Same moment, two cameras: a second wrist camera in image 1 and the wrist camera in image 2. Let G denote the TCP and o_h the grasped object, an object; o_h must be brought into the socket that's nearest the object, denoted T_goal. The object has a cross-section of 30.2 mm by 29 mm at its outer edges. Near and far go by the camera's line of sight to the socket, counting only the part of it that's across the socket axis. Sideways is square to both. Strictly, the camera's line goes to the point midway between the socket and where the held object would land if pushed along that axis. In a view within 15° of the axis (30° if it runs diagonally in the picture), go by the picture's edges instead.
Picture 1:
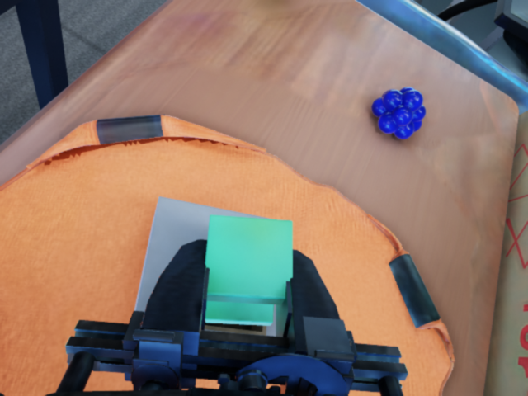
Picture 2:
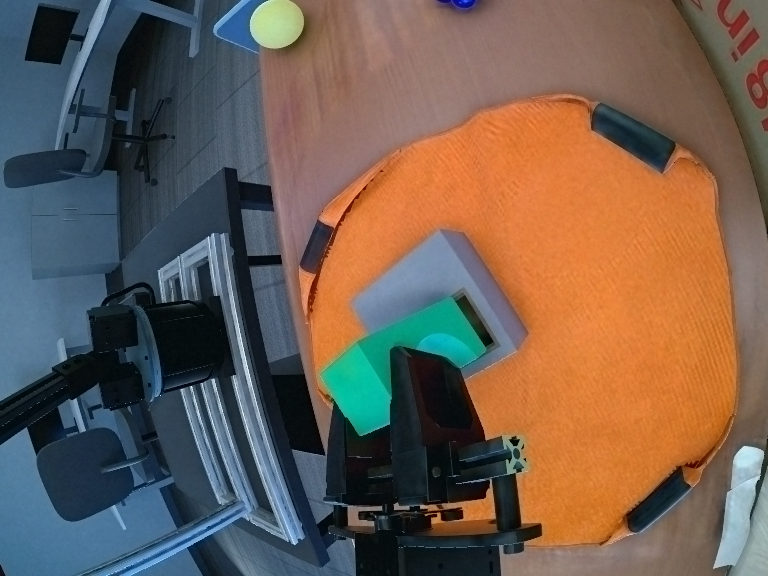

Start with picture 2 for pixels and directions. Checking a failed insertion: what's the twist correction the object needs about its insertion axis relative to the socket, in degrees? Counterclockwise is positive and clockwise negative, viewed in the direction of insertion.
-2.0°
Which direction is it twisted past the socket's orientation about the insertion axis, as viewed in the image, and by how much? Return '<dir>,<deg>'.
counterclockwise,2.0
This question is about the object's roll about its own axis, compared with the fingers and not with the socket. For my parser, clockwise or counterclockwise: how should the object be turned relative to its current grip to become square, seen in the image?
clockwise
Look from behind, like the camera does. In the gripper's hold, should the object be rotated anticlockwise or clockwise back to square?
It should be rotated clockwise by 2.1 degrees.
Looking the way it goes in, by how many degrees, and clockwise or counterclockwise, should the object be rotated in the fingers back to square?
It should be rotated 2.1° clockwise back to square.
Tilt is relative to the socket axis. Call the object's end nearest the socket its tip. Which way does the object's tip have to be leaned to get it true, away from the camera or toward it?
Away
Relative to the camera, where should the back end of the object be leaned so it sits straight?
Toward the camera
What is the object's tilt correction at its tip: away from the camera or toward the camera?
The tip needs 12.7° away from the camera.
